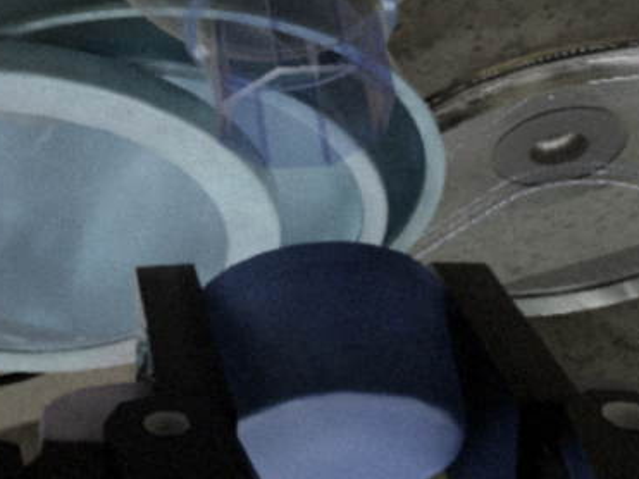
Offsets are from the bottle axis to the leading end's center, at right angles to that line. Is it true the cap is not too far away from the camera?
Yes
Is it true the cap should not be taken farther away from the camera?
No
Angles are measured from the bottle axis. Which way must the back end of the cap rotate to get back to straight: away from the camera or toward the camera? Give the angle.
Away from the camera, 3°
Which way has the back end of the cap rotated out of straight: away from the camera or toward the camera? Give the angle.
Toward the camera, 3°
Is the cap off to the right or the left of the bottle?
It's off to the left.
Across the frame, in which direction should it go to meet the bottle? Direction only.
right
